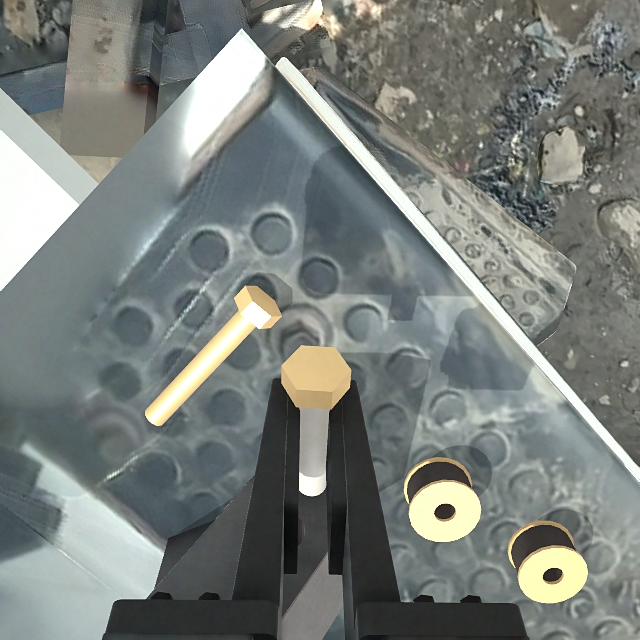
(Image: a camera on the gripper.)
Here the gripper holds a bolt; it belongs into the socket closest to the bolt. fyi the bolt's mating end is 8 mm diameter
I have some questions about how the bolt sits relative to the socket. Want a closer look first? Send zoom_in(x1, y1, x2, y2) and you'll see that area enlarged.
zoom_in(220, 390, 420, 590)
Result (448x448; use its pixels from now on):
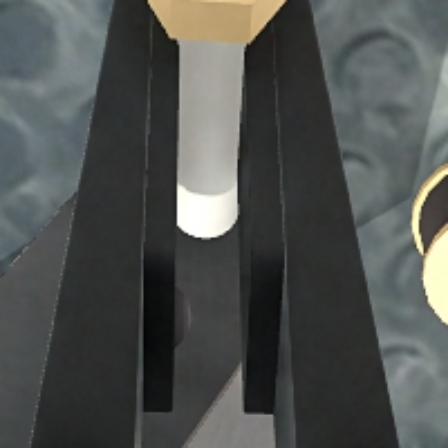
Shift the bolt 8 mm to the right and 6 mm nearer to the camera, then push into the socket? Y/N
No. That move goes the wrong way. Tilt the bolt's rear end 4.5° further from the camera, pivoting on its leading end. Shift the bolt 8 mm to the left and 6 mm nearer to the camera. Then push it straight in.
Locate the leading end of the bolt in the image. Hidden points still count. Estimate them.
[205, 211]
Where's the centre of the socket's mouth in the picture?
[140, 316]
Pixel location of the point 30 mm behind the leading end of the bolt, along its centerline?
[211, 51]
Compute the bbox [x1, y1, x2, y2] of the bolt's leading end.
[172, 183, 237, 239]
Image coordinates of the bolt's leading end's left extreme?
[172, 210]
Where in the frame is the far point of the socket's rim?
[142, 273]
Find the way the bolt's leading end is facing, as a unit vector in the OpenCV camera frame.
[-0.03, 0.73, 0.68]
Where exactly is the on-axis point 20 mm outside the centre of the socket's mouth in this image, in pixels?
[140, 212]
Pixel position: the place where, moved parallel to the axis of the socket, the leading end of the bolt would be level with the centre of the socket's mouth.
[202, 280]
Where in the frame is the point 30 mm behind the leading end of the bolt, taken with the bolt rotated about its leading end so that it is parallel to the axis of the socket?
[212, 35]
